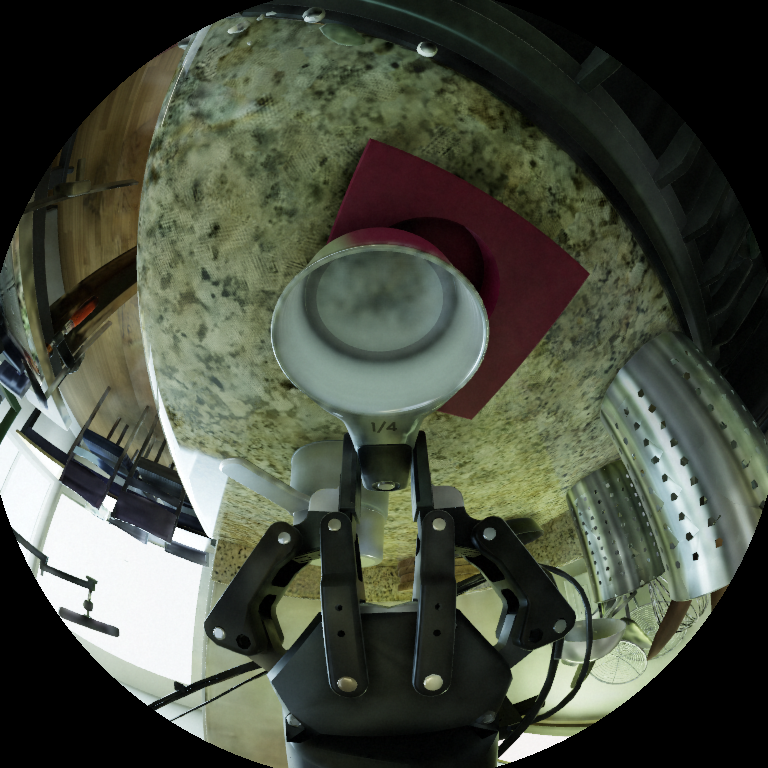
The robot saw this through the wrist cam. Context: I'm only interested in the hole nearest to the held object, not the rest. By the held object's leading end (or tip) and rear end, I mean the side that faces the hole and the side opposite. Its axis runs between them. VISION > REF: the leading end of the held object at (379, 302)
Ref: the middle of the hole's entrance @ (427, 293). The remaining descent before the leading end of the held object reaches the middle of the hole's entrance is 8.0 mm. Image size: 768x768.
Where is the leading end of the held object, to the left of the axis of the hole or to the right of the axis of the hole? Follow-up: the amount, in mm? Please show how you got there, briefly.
Leading end at (379, 302), hole at (427, 293)
Gap along the axis ≈ 8.0 mm
Pushed straight in, it lands at (379, 293)
Its miss has a component of 46.5 px left
Scale that way ≈ 2.74 px/mm
Offset = 46.5 / 2.74 = 17.0 mm
Final answer: 17.0 mm left

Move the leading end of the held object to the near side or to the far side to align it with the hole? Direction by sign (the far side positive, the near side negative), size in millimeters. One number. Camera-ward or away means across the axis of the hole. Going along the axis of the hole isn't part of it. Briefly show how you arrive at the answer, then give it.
Leading end at (379, 302), hole at (427, 293)
Gap along the axis ≈ 8.0 mm
Pushed straight in, it lands at (379, 293)
Its miss has a component of 10.7 px to the near side
Scale that way ≈ 2.45 px/mm
Offset = 10.7 / 2.45 = 4.4 mm
Final answer: 4.4

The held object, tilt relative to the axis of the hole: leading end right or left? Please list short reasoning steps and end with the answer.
Leading end at (379, 302)
20 mm back along its center line: (380, 339)
If it were straight, that would be at (381, 334)
The difference has a component of 2.7 px left
At about 3.55 px/mm, that's 2.7 / 3.55 = 0.8 mm
Its rear end leans asin(0.8 / 20) = 2° that way, so its leading end points right
Final answer: right

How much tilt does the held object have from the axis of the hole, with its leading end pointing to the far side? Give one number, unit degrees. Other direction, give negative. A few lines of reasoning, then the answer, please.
If it were straight, the held object would be seen about 26° from end-on
It's seen about 31° from end-on
Its rear end leans 31 - 26 = 5° to the far side, so its leading end points to the near side
Final answer: -5
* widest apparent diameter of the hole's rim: 152 px
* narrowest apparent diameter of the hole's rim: 136 px
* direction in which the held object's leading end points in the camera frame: [-0.02, -0.74, 0.67]
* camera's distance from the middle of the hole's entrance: 10.3 cm
